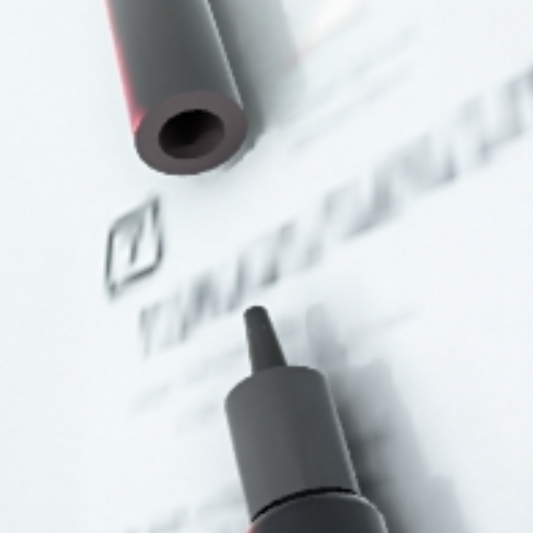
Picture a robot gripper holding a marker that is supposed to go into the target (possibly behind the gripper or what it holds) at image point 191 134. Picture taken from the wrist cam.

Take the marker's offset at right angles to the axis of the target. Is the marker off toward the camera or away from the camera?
away from the camera

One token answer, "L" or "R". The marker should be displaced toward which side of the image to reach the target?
L

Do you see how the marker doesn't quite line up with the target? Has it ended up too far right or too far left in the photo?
It's ended up too far right.

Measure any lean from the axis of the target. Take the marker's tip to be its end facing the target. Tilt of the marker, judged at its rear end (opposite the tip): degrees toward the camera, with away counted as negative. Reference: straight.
2.9°
